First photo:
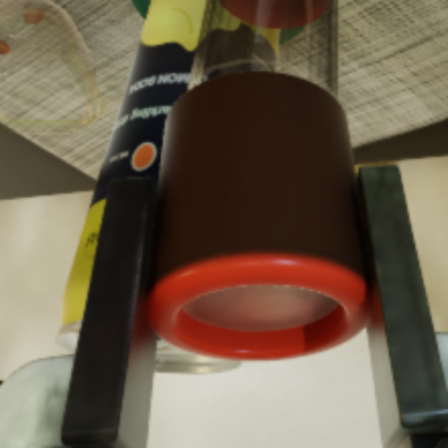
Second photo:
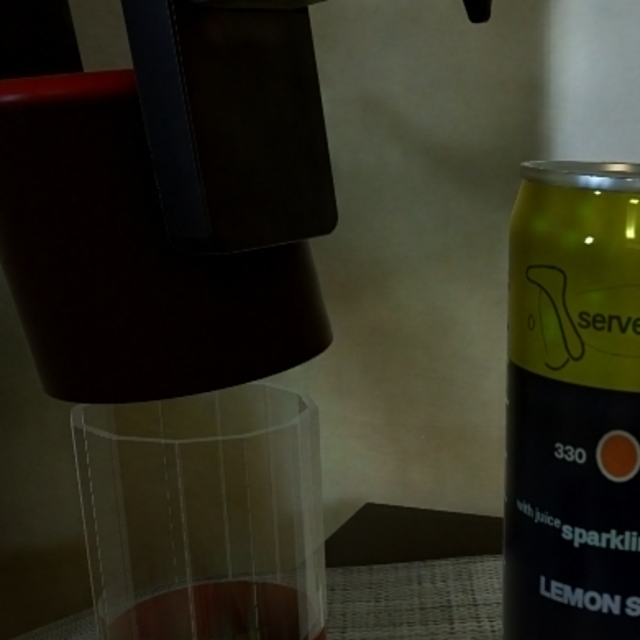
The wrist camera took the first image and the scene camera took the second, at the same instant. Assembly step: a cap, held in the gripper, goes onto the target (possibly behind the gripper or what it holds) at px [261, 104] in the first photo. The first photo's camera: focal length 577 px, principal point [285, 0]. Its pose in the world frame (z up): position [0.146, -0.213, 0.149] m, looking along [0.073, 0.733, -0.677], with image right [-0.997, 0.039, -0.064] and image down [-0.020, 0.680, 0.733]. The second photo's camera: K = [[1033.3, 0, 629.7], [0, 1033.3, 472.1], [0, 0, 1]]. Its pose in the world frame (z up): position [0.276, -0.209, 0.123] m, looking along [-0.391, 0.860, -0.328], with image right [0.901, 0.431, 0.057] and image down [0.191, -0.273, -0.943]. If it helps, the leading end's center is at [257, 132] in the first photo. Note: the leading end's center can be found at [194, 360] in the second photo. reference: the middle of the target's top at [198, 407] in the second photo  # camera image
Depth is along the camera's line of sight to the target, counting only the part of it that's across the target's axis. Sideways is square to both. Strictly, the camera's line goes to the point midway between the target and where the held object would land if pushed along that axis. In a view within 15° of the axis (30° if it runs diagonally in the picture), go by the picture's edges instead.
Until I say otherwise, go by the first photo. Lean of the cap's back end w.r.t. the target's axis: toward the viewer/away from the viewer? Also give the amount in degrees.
7 degrees toward
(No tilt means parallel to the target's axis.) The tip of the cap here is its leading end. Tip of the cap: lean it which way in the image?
Right
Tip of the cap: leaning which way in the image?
Left
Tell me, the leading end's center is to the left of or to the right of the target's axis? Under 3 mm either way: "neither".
neither
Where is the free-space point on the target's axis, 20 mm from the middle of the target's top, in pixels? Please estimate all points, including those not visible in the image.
[252, 191]
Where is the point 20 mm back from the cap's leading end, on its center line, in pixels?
[257, 221]
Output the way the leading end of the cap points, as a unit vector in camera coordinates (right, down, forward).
[-0.03, -0.65, 0.76]
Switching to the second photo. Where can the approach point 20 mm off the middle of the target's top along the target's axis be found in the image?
[187, 267]
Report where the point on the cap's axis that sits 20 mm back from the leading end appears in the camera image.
[158, 216]
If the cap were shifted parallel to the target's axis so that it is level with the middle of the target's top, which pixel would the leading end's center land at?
[198, 408]
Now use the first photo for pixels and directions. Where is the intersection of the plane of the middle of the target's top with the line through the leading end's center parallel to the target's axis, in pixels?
[260, 103]
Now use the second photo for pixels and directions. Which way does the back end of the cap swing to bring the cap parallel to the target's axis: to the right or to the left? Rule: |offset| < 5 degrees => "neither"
Right
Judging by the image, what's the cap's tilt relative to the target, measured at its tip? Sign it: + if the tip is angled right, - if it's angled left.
9°
